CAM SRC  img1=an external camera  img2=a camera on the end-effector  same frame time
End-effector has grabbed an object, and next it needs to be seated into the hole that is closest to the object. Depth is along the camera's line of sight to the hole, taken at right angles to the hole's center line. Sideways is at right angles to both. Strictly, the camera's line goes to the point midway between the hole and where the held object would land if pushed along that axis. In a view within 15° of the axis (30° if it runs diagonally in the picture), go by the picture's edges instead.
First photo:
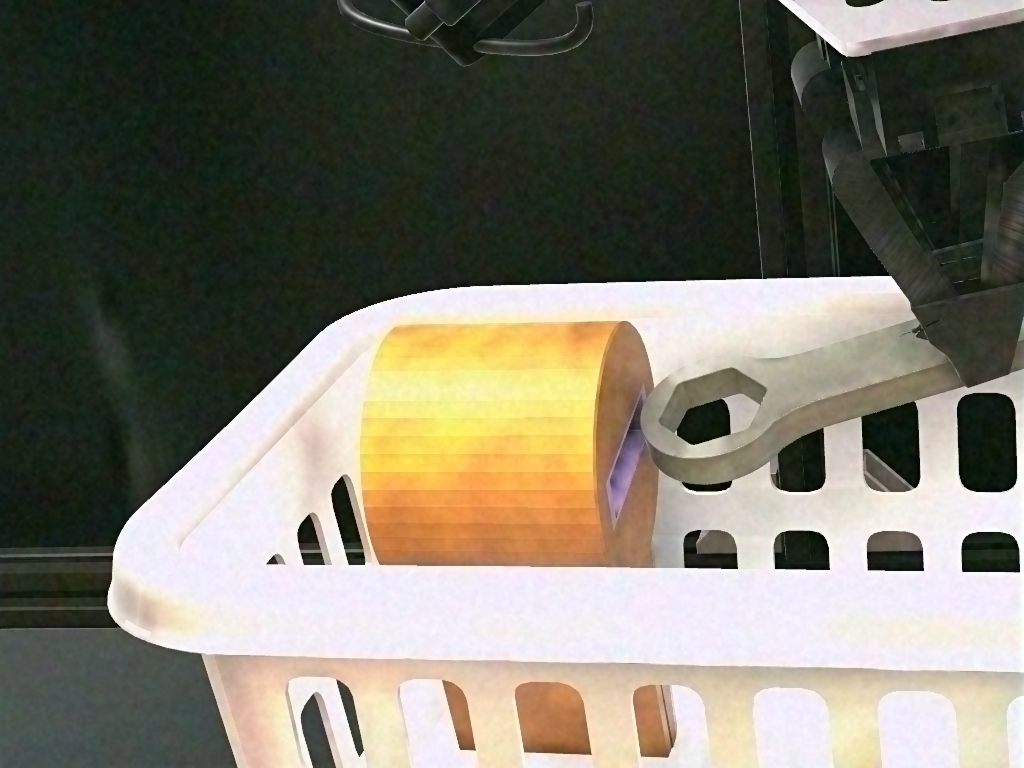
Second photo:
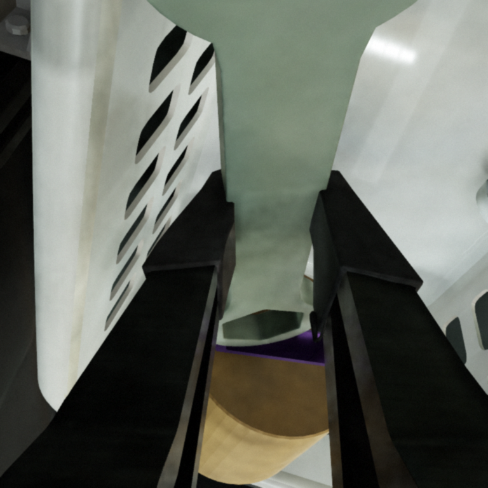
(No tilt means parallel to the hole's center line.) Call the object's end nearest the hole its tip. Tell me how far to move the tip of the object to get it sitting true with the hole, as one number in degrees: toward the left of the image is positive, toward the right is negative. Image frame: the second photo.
8.1°
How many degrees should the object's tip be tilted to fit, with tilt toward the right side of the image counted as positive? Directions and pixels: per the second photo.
-8.1°
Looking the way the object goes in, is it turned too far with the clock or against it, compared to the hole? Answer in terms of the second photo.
Against it
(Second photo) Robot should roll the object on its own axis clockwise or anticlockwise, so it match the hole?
clockwise
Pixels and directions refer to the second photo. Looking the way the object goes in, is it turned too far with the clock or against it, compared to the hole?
Against it
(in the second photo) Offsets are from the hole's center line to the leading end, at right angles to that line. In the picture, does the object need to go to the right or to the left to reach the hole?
It needs to go to the right.
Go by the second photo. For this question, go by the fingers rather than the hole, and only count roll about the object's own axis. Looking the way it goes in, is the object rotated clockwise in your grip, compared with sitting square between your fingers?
No
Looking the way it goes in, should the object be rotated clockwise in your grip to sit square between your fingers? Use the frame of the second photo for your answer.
Yes
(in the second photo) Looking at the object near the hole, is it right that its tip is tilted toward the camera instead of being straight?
No
